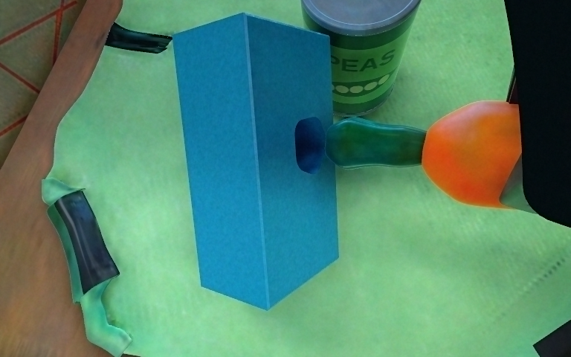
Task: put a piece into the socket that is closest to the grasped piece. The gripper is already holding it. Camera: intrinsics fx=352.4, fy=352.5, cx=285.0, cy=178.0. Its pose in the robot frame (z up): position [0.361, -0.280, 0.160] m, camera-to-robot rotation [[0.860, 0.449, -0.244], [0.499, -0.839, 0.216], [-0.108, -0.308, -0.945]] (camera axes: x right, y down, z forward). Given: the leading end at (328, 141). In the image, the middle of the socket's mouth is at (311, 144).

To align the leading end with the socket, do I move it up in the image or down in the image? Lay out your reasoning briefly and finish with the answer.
Leading end at (328, 141), socket at (311, 144)
Gap along the axis ≈ 2.1 mm
Pushed straight in, it lands at (323, 141)
Its miss has a component of 2.8 px up in the image
Scale that way ≈ 3.06 px/mm
Offset = 2.8 / 3.06 = 0.9 mm
Answer: down
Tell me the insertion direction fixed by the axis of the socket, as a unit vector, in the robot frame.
[-0.86, -0.22, -0.47]
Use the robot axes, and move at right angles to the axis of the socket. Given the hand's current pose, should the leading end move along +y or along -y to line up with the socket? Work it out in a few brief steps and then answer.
Move down in the image ≈ 0.9 mm, along [0.43, -0.81, -0.40]
Move farther from the camera ≈ -7.4 mm, along [0.29, 0.54, -0.79]
y: 0.9 × -0.81 + -7.4 × 0.54 = -4.7 mm
Answer: -y
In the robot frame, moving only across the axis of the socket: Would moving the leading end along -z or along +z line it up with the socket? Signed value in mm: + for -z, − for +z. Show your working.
Move down in the image ≈ 0.9 mm, along [0.43, -0.81, -0.40]
Move farther from the camera ≈ -7.4 mm, along [0.29, 0.54, -0.79]
z: 0.9 × -0.4 + -7.4 × -0.79 = 5.5 mm
Answer: -5.5
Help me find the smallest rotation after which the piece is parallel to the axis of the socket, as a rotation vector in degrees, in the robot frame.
[3, -11, -1]
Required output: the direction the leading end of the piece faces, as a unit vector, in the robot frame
[-0.93, -0.26, -0.27]
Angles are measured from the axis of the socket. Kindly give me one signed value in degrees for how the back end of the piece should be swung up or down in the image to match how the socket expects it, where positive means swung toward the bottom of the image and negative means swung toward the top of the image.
-4°
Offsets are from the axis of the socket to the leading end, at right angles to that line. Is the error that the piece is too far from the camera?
Yes
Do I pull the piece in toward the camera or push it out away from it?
Pull it in toward the camera, 7.4 mm.
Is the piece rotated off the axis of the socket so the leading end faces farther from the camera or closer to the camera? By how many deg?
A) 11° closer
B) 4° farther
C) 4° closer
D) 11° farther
A
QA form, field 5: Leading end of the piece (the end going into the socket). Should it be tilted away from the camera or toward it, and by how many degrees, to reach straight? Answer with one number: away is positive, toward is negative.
11°
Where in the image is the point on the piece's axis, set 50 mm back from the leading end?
(502, 154)
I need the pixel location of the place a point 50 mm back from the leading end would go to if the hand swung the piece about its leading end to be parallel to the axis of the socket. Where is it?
(504, 139)
